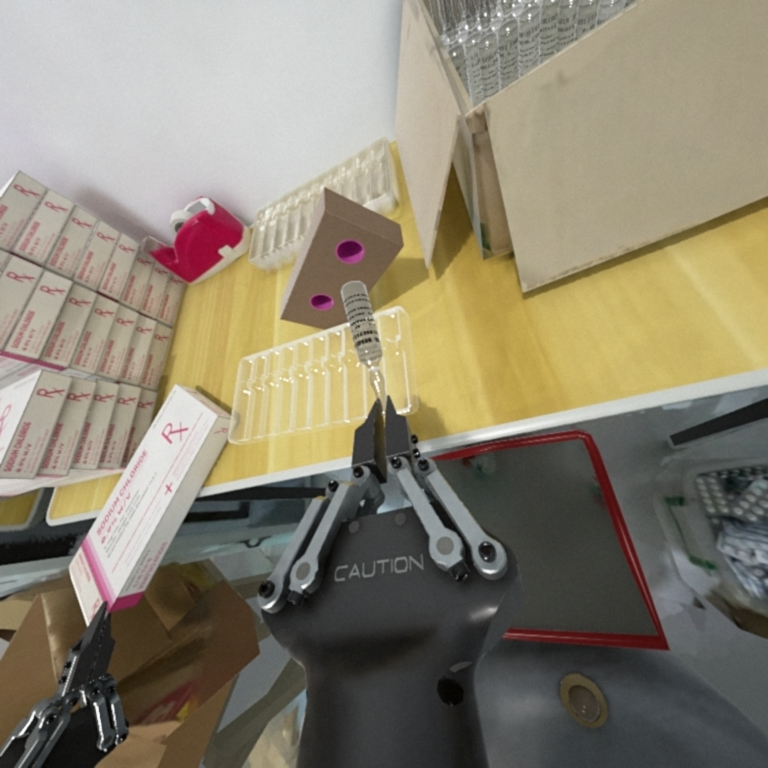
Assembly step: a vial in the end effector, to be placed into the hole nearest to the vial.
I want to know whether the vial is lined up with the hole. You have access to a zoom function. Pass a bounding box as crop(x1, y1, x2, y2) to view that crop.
crop(270, 200, 460, 390)
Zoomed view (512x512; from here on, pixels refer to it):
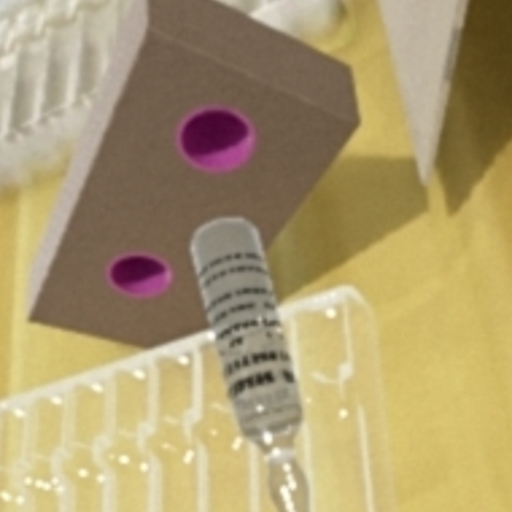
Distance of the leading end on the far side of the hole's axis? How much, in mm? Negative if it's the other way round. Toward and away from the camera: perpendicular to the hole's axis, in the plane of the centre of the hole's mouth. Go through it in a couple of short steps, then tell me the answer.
Leading end at [223, 235], hole at [216, 140]
Gap along the axis ≈ 27.4 mm
Pushed straight in, it lands at [217, 158]
Its miss has a component of 18.3 px away from the camera
Scale that way ≈ 2.99 px/mm
Offset = 18.3 / 2.99 = 6.1 mm
Answer: 6.1
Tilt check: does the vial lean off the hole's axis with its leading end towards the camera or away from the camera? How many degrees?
13° towards
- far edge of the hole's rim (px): [218, 168]
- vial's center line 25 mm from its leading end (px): [245, 322]
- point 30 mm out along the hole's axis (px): [222, 226]
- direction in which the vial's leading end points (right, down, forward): [-0.25, -0.95, 0.17]
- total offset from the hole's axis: 6.1 mm
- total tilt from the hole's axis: 16°
